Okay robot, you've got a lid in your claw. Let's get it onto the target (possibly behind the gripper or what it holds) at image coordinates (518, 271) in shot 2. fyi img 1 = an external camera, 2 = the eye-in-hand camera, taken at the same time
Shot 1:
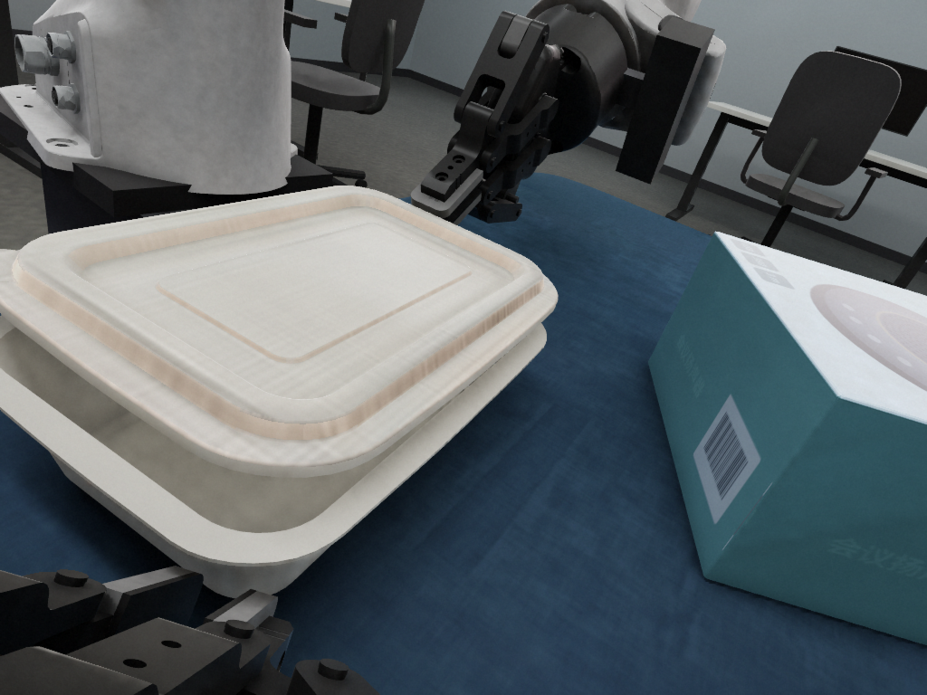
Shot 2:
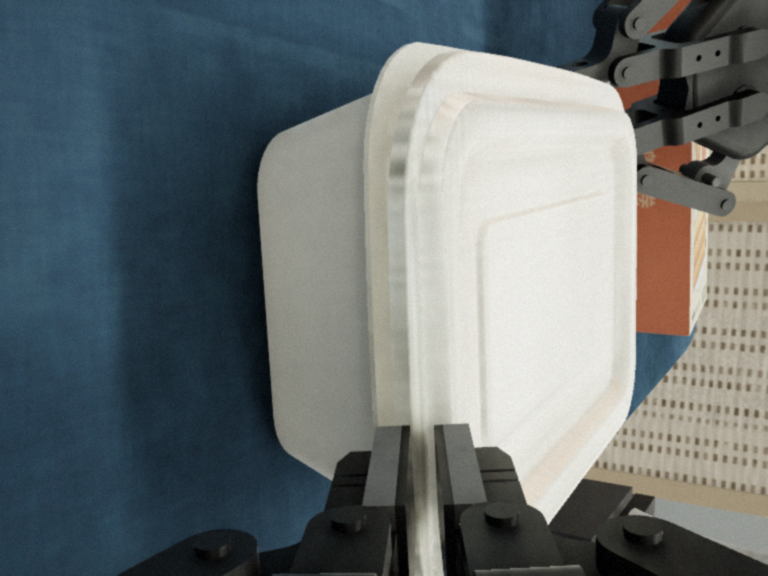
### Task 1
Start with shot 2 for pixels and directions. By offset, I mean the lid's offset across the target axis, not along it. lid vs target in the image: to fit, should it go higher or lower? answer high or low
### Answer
high

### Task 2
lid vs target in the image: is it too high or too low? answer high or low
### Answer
low

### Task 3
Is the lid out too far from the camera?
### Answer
No

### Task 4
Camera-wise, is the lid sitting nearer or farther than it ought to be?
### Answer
nearer

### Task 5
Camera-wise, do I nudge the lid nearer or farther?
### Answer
farther
